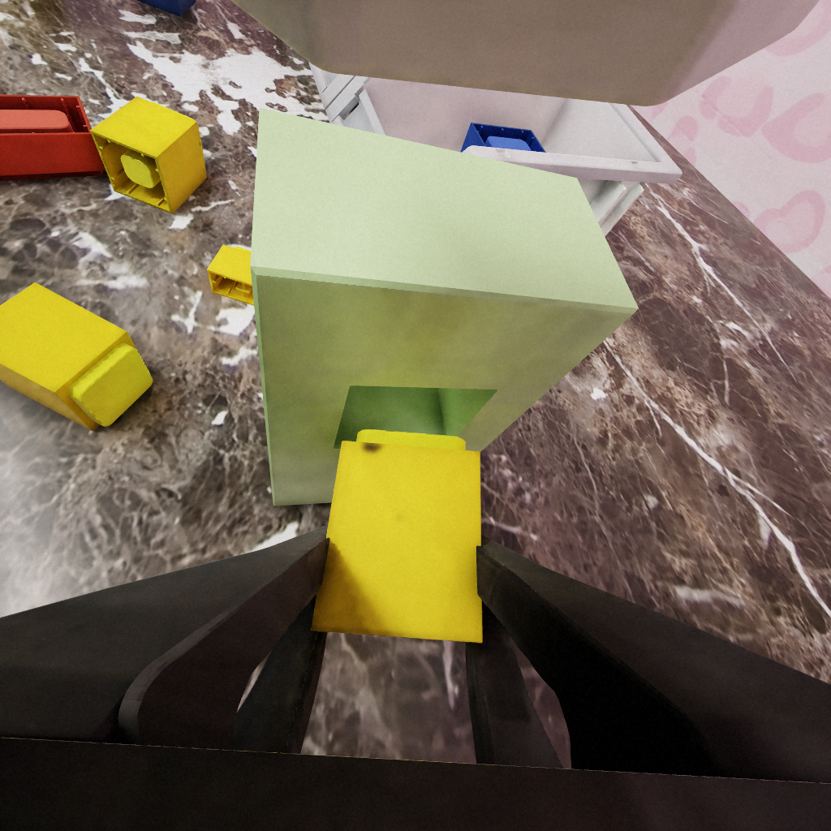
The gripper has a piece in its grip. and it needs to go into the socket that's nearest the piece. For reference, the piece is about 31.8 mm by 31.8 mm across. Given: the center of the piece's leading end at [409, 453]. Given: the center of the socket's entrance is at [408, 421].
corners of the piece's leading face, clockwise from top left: [356, 427], [467, 436], [452, 474], [363, 466]
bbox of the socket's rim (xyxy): [333, 385, 498, 448]
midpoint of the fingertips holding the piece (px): [401, 557]
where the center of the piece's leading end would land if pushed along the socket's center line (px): [406, 425]
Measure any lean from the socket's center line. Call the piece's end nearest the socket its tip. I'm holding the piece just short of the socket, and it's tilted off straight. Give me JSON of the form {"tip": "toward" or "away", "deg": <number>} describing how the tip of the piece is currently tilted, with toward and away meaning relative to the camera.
{"tip": "away", "deg": 3}
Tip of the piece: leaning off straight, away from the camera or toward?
Away
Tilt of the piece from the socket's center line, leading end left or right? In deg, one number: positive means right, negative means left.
+11
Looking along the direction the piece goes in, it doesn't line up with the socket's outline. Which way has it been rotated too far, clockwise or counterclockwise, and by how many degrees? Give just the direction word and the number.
counterclockwise 13
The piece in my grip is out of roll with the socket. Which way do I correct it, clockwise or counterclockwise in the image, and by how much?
Clockwise, by 13°.
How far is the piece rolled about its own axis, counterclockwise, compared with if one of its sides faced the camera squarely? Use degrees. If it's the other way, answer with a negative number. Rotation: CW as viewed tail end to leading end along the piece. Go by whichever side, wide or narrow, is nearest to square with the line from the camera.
-1
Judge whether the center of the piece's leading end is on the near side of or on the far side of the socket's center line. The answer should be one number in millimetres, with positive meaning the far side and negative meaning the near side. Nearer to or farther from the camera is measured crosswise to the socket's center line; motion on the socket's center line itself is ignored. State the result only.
+2.3
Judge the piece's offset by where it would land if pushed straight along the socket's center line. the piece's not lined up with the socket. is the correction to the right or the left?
to the right
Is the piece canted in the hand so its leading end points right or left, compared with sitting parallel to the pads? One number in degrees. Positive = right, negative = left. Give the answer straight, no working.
0
